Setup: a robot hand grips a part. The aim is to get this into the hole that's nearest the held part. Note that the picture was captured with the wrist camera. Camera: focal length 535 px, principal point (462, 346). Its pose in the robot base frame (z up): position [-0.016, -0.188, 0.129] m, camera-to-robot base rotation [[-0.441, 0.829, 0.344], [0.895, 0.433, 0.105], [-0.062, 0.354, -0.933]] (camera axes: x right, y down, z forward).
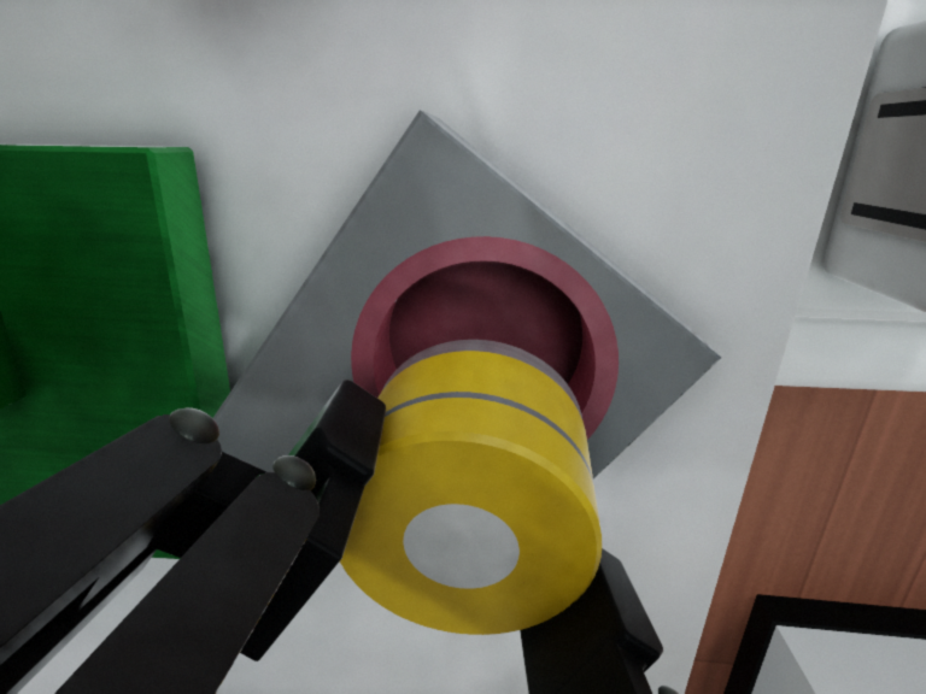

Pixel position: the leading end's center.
(477, 431)
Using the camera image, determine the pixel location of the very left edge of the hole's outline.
(373, 362)
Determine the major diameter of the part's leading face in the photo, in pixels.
207 px
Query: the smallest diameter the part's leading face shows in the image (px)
169 px
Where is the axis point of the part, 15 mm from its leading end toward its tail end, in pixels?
(469, 488)
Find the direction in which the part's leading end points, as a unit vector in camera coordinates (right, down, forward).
[0.11, -0.45, 0.88]
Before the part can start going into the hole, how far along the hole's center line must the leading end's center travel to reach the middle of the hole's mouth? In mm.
8 mm
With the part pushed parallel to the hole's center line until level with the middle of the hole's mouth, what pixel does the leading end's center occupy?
(479, 412)
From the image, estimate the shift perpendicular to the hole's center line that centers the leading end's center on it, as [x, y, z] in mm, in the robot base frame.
[-8.2, -3.3, 0.0]
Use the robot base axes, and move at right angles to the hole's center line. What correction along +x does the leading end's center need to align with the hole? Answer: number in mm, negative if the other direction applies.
-8
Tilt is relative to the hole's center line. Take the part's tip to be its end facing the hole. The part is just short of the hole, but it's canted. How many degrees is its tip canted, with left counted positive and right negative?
-3°
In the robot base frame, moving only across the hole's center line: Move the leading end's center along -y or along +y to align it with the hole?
-y
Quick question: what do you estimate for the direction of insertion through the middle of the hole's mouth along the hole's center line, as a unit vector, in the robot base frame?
[0.00, 0.00, -1.00]
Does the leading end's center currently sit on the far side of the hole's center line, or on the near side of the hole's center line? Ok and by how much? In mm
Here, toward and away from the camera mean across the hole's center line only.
Far side, 9 mm
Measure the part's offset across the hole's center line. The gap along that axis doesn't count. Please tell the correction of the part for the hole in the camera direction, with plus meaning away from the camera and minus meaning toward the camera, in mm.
-9 mm
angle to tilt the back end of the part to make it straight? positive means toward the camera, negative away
+6°
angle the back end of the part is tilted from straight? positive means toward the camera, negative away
-6°
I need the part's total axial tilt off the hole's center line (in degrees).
7 degrees
